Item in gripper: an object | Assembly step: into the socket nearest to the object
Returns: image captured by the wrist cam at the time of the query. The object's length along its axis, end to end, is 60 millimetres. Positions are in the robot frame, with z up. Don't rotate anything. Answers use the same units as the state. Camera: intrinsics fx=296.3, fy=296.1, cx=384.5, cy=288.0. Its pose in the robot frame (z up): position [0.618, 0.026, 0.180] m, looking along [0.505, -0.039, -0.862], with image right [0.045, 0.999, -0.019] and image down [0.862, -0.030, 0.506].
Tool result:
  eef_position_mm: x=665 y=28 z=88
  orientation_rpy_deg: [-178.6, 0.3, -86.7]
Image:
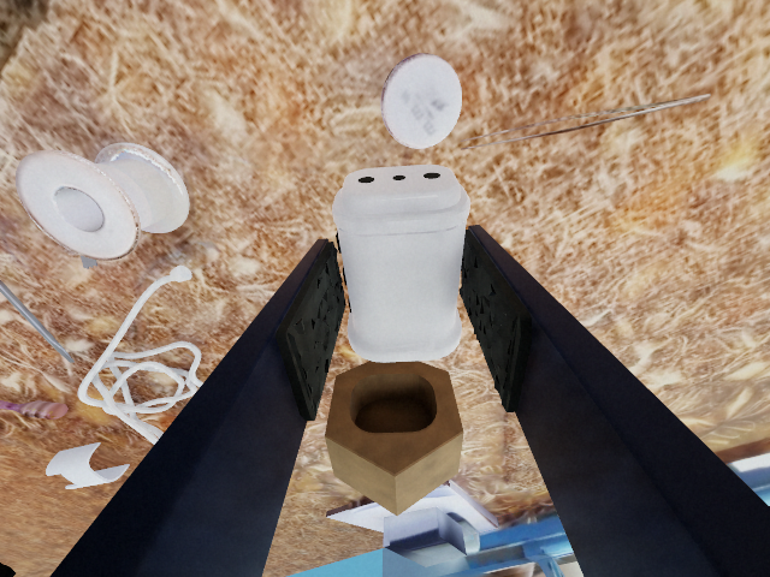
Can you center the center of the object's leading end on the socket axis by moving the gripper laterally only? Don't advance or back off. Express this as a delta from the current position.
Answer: x=0 y=-6 z=-14
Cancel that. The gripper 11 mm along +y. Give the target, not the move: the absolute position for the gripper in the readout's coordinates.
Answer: x=665 y=39 z=88
